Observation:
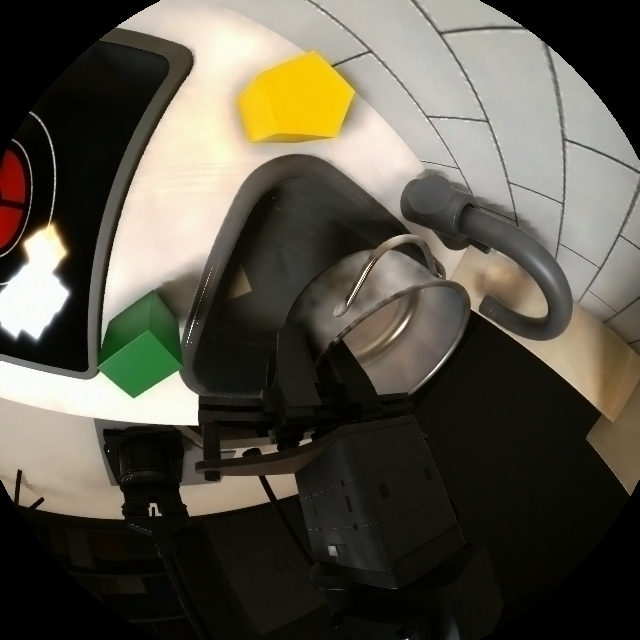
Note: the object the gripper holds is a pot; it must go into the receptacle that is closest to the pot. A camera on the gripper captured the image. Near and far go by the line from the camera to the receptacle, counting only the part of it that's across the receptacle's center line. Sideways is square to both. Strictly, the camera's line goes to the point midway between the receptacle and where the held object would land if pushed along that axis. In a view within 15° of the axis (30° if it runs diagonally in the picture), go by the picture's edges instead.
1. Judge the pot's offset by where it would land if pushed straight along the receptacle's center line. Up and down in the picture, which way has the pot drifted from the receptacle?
Up

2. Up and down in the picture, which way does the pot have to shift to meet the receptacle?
Down

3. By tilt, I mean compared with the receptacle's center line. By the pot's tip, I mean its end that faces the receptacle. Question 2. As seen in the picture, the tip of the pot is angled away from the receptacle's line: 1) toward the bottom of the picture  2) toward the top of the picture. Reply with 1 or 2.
2

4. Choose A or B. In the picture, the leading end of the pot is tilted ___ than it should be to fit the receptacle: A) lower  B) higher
B

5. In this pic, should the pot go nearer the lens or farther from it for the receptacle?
Farther

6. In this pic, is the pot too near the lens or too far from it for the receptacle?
Too near
